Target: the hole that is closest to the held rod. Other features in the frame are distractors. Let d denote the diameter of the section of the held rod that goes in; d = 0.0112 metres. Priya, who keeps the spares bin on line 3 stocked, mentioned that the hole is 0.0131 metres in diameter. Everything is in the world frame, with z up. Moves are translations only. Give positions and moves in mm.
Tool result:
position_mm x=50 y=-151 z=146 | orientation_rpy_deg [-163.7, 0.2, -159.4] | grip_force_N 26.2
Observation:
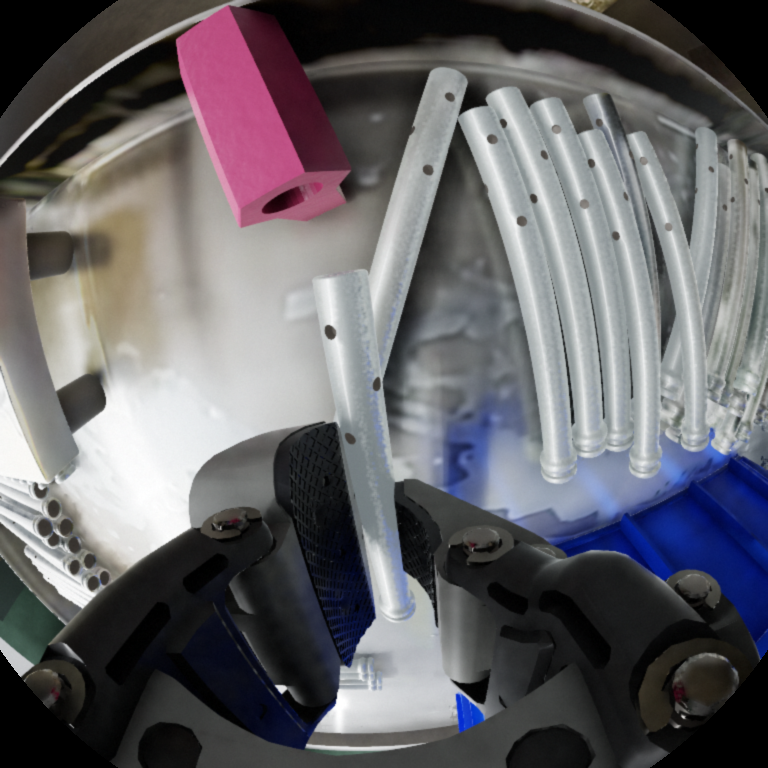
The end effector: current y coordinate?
-151 mm

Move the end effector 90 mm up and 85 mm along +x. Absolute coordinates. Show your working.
Now at x=50 y=-151 z=146
Move by x=85 y=0 z=90
x: 50 + 85 = 135
y: -151 + 0 = -151
z: 146 + 90 = 236
=> x=135 y=-151 z=236
